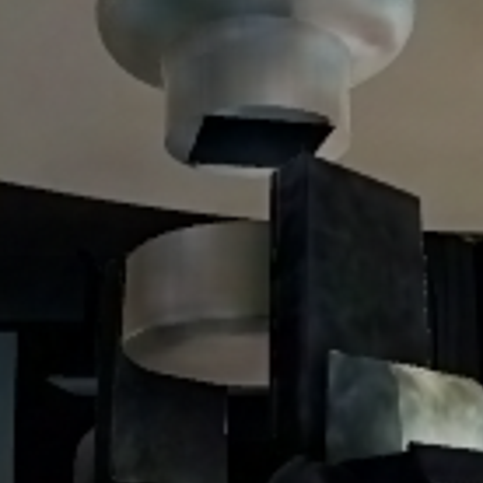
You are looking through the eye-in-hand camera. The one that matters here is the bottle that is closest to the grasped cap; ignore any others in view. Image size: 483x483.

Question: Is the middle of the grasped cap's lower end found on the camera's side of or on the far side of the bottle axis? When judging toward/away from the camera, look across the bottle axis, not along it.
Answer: Camera's side

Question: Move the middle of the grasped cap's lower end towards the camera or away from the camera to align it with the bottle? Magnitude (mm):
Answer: Away, 7.4 mm

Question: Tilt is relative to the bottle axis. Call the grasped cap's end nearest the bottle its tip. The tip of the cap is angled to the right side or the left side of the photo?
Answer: It is angled to the right side.

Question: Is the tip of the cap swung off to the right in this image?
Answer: Yes.

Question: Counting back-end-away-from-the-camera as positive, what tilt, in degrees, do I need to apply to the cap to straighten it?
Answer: 6 degrees

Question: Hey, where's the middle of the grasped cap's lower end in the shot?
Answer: (258, 273)

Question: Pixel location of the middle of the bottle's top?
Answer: (257, 144)

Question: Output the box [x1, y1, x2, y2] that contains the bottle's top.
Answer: [165, 105, 352, 176]

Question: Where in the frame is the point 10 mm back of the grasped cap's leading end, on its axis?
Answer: (257, 338)

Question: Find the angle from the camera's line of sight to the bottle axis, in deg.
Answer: 68°

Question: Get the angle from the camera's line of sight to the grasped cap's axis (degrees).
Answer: 70°

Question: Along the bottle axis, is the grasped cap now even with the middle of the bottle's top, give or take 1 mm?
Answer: No

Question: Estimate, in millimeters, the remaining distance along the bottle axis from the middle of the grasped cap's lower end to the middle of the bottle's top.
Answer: 23.8 mm

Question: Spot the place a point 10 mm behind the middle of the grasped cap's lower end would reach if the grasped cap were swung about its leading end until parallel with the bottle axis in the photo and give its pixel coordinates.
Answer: (259, 339)

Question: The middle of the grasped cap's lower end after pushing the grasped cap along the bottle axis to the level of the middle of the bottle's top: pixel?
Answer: (255, 127)
